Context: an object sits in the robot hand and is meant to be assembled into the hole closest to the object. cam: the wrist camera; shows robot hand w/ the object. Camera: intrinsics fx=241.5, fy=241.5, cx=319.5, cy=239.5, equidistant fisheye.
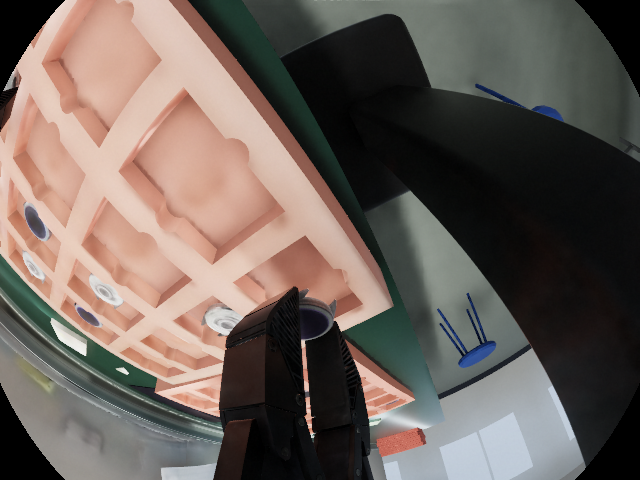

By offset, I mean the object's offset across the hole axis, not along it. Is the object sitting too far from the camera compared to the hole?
Yes
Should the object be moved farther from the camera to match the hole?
No
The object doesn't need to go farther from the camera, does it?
No, it doesn't.
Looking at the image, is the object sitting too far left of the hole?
Yes
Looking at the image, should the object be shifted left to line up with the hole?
No
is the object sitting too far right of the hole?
no
